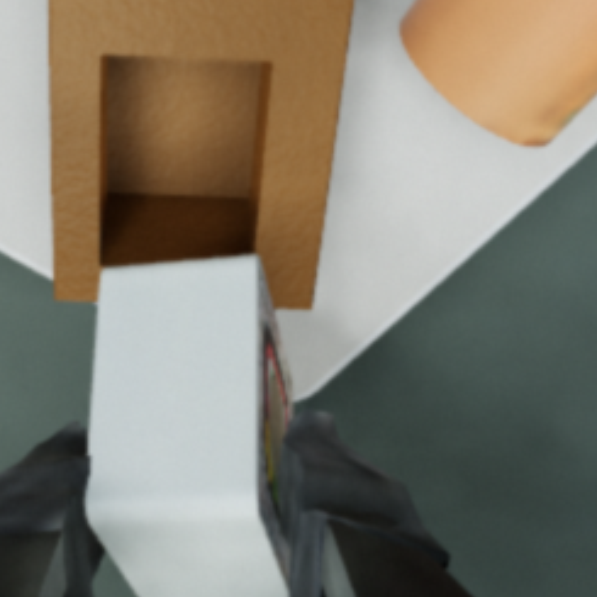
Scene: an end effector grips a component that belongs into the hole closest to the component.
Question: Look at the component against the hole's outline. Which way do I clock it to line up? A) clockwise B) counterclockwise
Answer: A
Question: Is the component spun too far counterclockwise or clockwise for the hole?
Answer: Counterclockwise
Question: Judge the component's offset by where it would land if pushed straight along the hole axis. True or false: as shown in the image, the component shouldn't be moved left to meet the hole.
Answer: False
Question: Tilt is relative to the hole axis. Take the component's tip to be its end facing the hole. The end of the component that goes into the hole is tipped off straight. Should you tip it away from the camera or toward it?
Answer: away
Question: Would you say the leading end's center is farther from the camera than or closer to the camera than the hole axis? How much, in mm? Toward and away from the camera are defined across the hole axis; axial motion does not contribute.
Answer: 0.7 mm farther
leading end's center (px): [203, 324]
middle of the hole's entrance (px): [180, 169]
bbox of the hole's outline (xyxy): [99, 54, 273, 272]
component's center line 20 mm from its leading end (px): [200, 449]
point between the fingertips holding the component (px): [196, 449]
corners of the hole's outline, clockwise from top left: [100, 54], [273, 61], [252, 272], [99, 266]
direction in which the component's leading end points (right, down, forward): [0.01, -0.87, 0.49]
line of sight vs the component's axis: 58 degrees
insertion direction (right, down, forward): [-0.02, -0.69, 0.72]
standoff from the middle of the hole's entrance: 37.9 mm
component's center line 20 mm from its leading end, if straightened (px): [204, 424]
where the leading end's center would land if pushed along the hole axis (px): [203, 173]
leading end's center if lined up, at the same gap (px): [177, 320]
